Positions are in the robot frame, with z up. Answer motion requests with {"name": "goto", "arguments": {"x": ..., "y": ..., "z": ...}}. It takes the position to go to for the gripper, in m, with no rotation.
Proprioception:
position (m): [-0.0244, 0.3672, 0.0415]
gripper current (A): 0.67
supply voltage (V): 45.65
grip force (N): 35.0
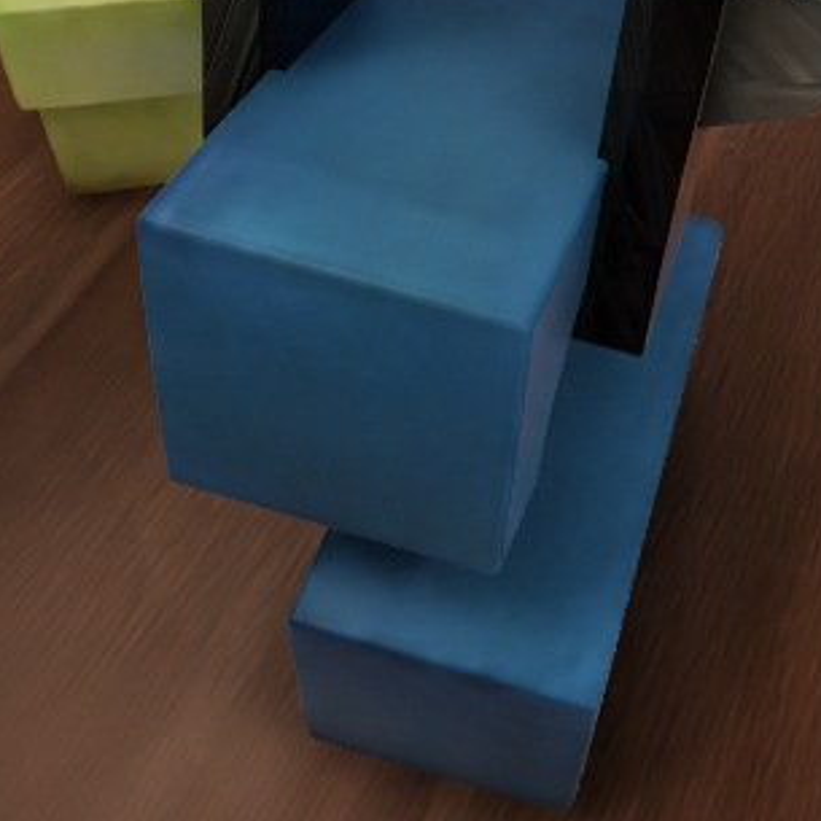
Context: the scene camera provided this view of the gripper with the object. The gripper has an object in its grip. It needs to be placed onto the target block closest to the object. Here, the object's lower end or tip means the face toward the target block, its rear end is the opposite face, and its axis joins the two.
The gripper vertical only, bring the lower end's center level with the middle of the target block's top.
{"name": "goto", "arguments": {"x": -0.0244, "y": 0.3672, "z": 0.0364}}
